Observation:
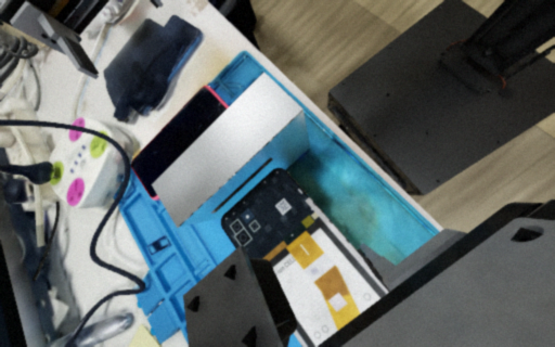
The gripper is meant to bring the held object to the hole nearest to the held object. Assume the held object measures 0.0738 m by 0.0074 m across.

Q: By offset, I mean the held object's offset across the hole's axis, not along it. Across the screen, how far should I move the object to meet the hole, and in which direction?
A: 1.6 mm to the left

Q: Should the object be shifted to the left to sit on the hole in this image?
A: Yes

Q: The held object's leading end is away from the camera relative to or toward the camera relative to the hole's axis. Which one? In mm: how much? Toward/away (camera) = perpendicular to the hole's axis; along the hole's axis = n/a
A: Unclear from this view: probably between 8.0 mm toward and 5.0 mm away. I'd look again from closer, or from another side.
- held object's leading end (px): (249, 192)
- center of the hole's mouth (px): (241, 186)
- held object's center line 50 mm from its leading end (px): (286, 240)
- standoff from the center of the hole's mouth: 10.5 mm
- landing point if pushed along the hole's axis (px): (242, 183)
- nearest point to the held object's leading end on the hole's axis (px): (248, 195)
